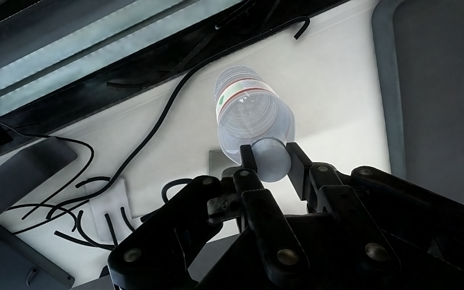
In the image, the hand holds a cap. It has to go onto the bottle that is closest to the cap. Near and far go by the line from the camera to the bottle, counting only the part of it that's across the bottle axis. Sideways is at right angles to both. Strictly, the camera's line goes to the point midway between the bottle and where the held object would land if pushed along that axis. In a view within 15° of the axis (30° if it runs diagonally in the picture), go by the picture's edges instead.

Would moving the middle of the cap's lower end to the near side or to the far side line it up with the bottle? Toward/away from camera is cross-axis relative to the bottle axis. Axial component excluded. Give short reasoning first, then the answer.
Leading end at x=266, y=155, bottle at x=265, y=151
Gap along the axis ≈ 8.5 mm
Pushed straight on, it lands at x=264, y=149
Its miss has a component of 2.0 px to the near side
Scale that way ≈ 1.21 px/mm
Offset = 2.0 / 1.21 = 1.7 mm
=> Far side
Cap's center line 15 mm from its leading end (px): x=271, y=164
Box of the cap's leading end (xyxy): [246, 136, 286, 172]
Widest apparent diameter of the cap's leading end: 40 px
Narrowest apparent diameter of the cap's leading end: 36 px
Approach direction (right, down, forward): [-0.09, -0.44, 0.89]
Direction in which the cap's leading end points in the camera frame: [-0.04, -0.36, 0.93]
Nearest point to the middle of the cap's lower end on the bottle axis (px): x=267, y=156
